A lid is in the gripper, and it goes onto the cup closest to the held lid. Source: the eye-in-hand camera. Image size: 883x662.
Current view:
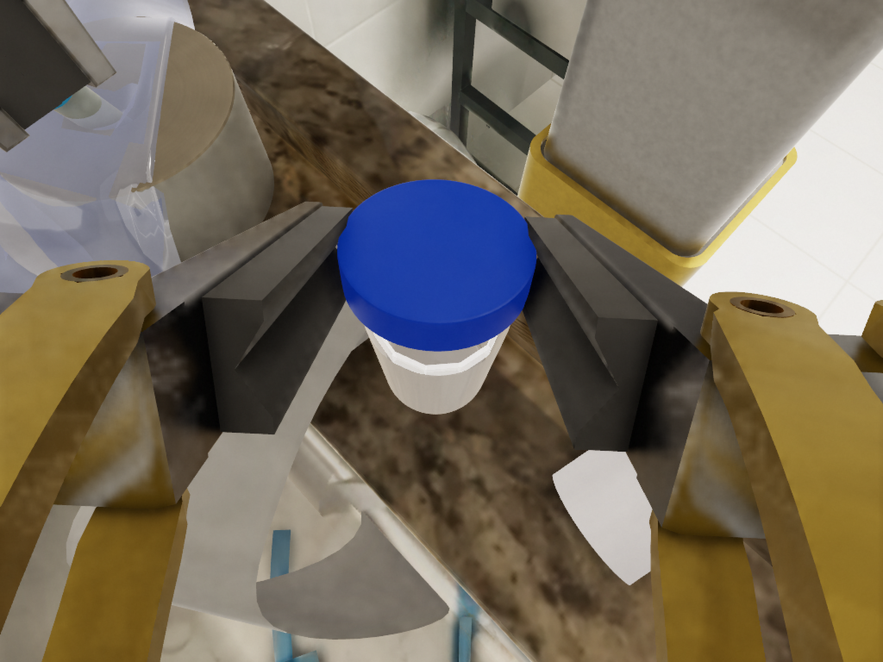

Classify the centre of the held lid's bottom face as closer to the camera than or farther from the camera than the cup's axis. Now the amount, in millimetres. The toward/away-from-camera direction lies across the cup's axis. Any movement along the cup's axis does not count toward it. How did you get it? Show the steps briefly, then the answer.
Bottom at [436, 272], cup at [437, 306]
Gap along the axis ≈ 26.1 mm
Pushed straight on, it lands at [435, 316]
Its miss has a component of 10.5 px closer to the camera
Scale that way ≈ 3.11 px/mm
Offset = 10.5 / 3.11 = 3.4 mm
Answer: Closer, 3.4 mm
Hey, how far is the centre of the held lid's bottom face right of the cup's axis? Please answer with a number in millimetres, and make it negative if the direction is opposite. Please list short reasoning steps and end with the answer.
Bottom at [436, 272], cup at [437, 306]
Gap along the axis ≈ 26.1 mm
Pushed straight on, it lands at [435, 316]
Its miss has a component of 1.7 px left
Scale that way ≈ 3.43 px/mm
Offset = 1.7 / 3.43 = 0.5 mm
Answer: -0.5
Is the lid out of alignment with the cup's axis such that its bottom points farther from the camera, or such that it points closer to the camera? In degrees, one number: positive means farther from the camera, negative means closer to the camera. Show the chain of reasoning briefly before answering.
Bottom at [436, 272]
10 mm back along its center line: [437, 243]
If it were straight, that would be at [436, 251]
The difference has a component of 8.2 px farther from the camera
At about 3.79 px/mm, that's 8.2 / 3.79 = 2.2 mm
Its tail end leans asin(2.2 / 10) = 13° that way, so its bottom points closer to the camera
Answer: -13
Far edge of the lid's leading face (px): [438, 209]
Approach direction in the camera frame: [-0.02, 0.39, 0.92]
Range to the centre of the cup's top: 15.1 cm
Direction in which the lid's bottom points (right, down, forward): [-0.04, 0.57, 0.82]
